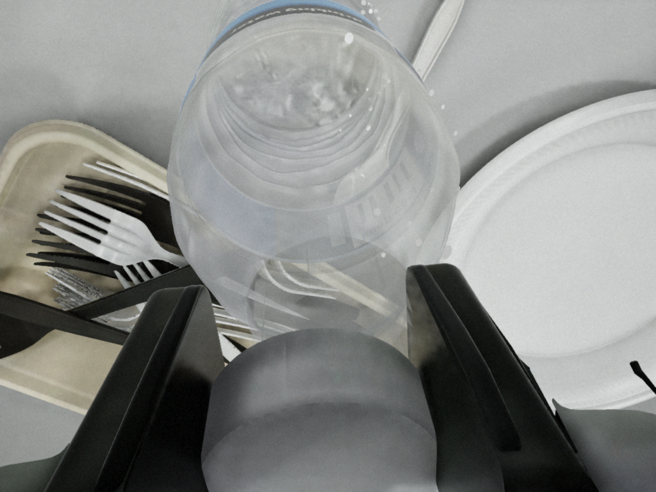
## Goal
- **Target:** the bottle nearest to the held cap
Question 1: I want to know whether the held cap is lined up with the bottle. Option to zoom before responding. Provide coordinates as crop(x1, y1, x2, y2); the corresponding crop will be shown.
crop(180, 112, 560, 492)
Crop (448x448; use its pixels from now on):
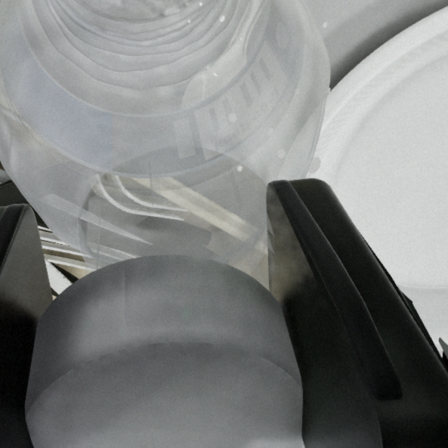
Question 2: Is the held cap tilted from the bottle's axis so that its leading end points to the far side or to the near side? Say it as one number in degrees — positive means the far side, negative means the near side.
0
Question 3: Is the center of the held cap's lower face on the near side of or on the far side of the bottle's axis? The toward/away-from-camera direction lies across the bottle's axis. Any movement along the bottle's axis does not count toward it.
far side
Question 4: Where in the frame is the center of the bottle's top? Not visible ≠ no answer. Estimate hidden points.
[183, 280]
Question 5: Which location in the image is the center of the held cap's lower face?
[161, 345]
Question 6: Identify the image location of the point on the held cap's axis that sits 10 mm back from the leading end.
[167, 423]
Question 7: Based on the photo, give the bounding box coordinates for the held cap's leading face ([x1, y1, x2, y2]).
[32, 249, 286, 421]
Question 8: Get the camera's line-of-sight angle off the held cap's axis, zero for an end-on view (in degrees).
50°
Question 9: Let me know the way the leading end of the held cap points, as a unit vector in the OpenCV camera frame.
[-0.08, -0.55, 0.83]
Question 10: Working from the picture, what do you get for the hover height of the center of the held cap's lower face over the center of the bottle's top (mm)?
3 mm
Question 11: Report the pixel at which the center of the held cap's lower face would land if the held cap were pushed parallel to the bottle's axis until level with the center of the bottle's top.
[160, 328]
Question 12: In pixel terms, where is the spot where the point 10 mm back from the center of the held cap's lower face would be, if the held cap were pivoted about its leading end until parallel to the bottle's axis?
[168, 423]
